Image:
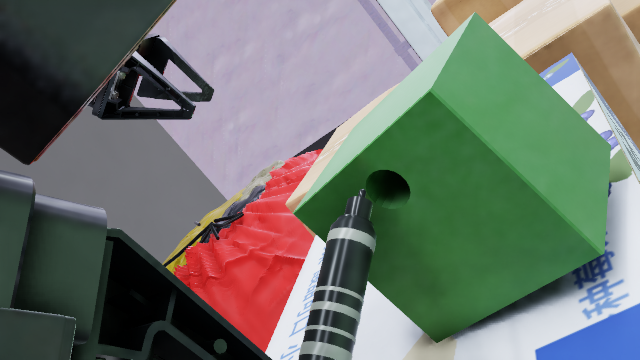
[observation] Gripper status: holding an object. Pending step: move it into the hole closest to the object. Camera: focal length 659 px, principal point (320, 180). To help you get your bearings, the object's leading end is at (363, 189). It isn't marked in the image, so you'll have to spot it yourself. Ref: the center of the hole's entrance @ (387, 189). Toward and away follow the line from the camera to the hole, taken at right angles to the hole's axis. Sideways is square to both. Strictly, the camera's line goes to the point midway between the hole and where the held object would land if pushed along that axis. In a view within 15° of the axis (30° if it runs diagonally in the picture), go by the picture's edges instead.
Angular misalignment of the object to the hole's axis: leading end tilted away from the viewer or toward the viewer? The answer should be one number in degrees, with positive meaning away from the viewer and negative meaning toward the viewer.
-22.2
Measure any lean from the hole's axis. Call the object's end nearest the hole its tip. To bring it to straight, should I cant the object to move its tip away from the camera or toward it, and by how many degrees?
Tip away from the camera, 22.2°
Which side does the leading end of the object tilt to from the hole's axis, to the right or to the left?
left
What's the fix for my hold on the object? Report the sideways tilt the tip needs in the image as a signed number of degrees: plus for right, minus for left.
15.3°
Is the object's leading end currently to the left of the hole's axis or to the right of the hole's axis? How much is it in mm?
6.0 mm left
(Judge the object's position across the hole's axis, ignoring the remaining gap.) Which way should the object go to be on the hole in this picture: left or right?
right
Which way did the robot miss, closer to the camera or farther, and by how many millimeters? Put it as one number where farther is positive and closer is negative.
-3.0 mm
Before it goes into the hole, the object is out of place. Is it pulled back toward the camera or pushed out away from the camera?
Pulled back
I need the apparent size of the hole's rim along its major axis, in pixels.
47
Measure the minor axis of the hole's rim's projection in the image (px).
37
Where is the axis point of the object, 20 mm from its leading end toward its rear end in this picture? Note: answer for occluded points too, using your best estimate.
(348, 255)
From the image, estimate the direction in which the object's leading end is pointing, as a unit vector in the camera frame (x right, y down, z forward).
[0.22, -0.85, 0.47]
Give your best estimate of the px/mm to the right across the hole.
3.5
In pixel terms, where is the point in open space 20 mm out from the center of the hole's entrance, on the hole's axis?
(365, 230)
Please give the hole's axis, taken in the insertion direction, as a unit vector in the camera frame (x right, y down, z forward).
[0.37, -0.53, 0.77]
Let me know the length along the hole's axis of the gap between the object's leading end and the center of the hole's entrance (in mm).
9.3
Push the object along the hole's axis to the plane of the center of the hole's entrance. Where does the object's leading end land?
(373, 171)
